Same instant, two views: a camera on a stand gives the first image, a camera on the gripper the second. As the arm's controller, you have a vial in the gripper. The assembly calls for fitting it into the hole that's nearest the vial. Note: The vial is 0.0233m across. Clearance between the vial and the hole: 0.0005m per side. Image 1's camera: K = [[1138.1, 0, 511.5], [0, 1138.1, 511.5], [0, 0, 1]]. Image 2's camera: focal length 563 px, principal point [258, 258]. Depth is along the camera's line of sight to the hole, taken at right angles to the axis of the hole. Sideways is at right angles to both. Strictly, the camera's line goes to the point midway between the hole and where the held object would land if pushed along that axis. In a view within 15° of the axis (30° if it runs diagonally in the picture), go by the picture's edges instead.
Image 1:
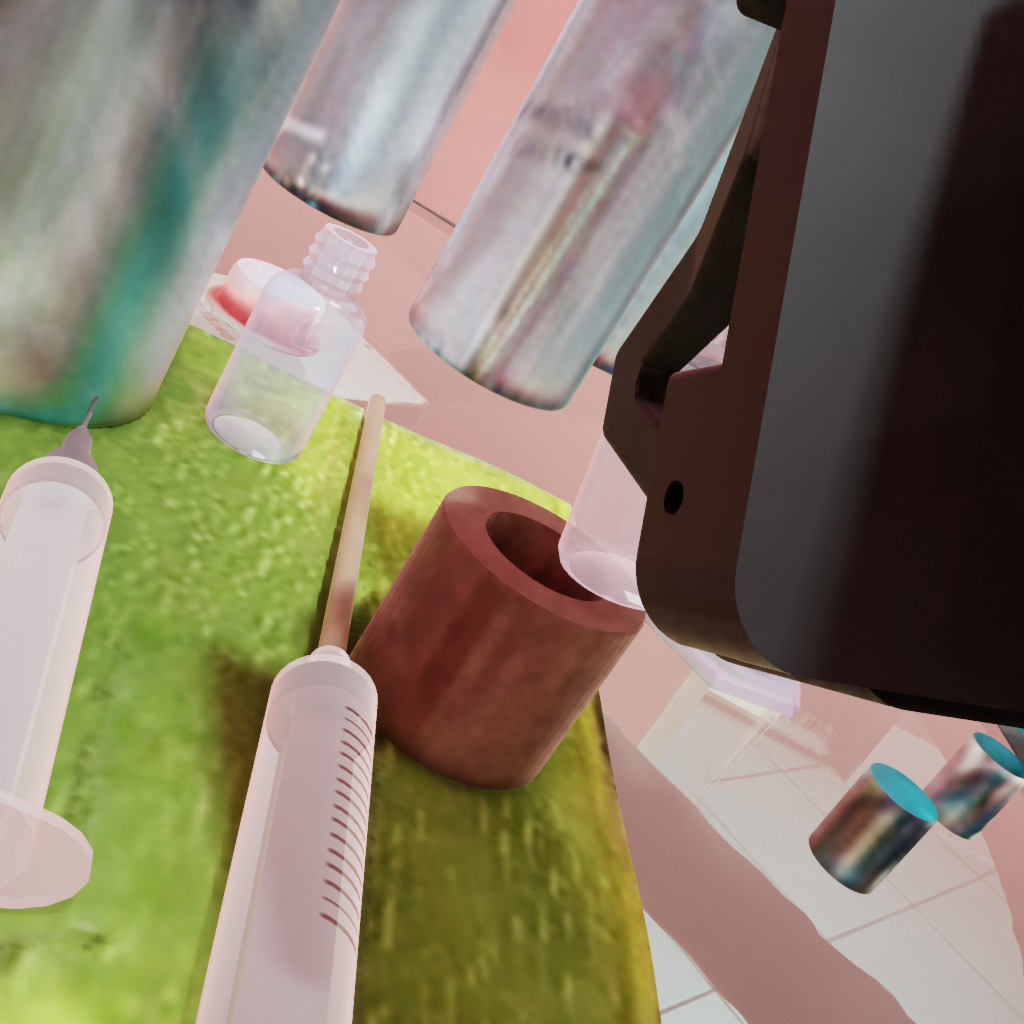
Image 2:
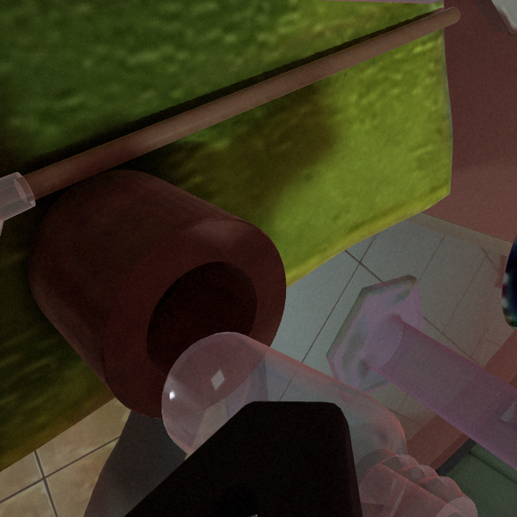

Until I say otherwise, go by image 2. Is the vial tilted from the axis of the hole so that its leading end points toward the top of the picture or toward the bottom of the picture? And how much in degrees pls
Down, 5°

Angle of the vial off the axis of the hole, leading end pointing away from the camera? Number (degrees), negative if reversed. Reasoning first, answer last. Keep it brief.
If it were straight, the vial would be seen about 49° from end-on
It's seen about 40° from end-on
Its tail end leans 49 - 40 = 9° nearer to the camera, so its leading end points further from the camera
Answer: 9

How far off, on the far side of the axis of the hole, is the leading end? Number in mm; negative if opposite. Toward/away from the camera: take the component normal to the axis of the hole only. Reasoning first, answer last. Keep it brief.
Image 2: leading end at [212, 388], hole at [205, 323]
Image 1: leading end at [618, 578], hole at [547, 555]
Let g be the gap along the axis, d the offset away from image 2's camera, and s the offset downward in image 2
s ≈ 8.4 mm
In image 2 it looks 8.4 mm out along the axis: 0.7 g + 0.71 d - 0.04 s = 8.4
In image 1 it looks 12.3 mm across the axis (right is positive): 0.72 d + 0.69 s = 12.3
Solving: g = 3.3 mm, d = 9.0 mm
Answer: 9.0
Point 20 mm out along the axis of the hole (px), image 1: [608, 461]
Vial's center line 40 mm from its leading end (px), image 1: [709, 363]
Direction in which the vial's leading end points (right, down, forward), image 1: [-0.32, 0.87, 0.38]
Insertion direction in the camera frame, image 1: [-0.50, 0.79, 0.36]
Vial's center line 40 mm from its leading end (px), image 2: [371, 495]
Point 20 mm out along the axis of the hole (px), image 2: [275, 376]
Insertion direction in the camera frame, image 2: [-0.62, -0.35, 0.70]
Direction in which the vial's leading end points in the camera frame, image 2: [-0.59, -0.17, 0.79]
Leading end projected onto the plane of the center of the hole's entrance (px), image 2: [201, 379]
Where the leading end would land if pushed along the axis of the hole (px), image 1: [607, 594]
